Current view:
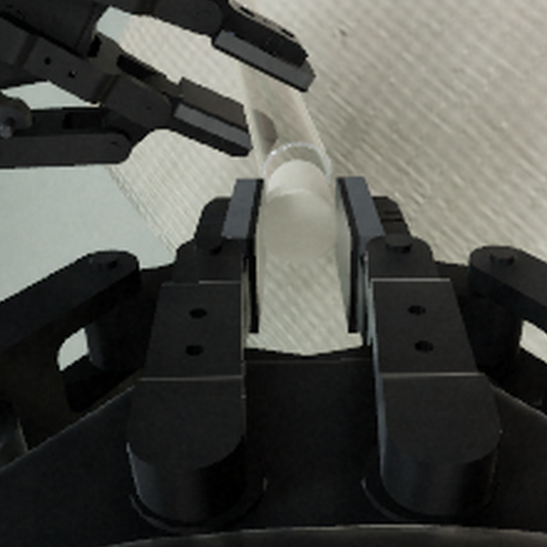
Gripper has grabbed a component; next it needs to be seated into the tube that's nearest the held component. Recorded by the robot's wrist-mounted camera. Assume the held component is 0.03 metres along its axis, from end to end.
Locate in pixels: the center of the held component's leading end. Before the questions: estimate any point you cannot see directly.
(297,187)
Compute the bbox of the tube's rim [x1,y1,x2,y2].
[266, 147, 327, 201]
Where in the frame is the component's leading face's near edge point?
(289,160)
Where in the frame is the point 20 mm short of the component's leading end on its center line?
(298,213)
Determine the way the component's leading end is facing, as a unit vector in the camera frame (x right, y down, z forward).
[-0.03, -0.30, 0.95]
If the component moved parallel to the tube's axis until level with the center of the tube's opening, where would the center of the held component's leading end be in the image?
(295,180)
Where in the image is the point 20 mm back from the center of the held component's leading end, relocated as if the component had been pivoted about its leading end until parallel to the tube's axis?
(311,226)
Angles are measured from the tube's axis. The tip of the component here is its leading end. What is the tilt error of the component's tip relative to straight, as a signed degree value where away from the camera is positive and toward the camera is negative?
+13°
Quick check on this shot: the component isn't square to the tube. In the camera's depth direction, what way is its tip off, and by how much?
Away from the camera, 13°
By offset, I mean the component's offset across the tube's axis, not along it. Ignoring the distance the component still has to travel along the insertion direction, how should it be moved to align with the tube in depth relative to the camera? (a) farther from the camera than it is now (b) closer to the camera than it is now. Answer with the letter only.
b
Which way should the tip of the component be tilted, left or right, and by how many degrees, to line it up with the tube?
Left, 5 degrees
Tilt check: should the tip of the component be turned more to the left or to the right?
left
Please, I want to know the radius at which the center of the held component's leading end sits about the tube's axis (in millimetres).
2
